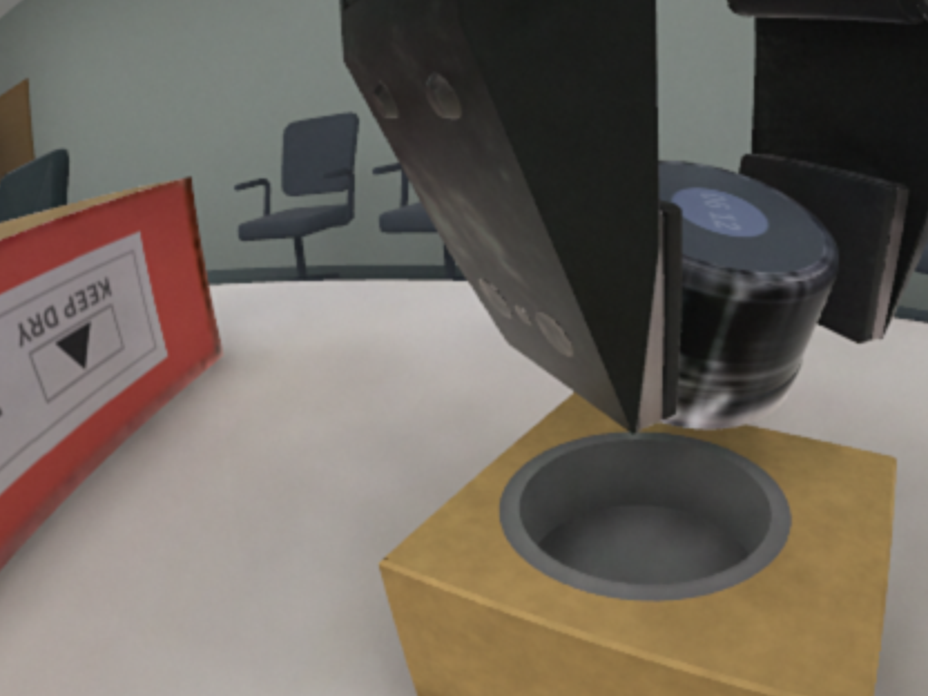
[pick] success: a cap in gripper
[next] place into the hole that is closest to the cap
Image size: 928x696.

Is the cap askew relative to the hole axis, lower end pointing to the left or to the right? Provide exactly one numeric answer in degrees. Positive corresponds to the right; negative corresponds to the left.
-11
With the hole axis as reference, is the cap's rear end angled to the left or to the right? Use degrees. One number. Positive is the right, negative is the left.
11
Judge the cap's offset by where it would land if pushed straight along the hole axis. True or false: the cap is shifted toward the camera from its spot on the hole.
False
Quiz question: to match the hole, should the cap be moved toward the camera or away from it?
Toward it
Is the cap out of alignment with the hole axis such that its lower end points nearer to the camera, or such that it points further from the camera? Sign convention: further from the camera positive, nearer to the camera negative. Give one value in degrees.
18
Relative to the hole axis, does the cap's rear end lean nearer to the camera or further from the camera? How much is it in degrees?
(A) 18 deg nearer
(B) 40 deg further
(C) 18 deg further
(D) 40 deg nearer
A
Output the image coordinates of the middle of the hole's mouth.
[645, 500]
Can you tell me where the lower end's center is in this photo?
[678, 342]
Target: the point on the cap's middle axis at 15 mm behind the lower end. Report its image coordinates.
[707, 248]
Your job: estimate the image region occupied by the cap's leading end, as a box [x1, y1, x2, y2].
[560, 275, 791, 431]
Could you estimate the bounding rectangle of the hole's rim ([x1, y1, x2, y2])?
[519, 440, 770, 584]
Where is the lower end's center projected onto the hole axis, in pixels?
[650, 374]
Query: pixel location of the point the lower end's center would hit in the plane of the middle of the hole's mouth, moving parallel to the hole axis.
[671, 458]
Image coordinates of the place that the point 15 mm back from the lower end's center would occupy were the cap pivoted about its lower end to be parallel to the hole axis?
[684, 231]
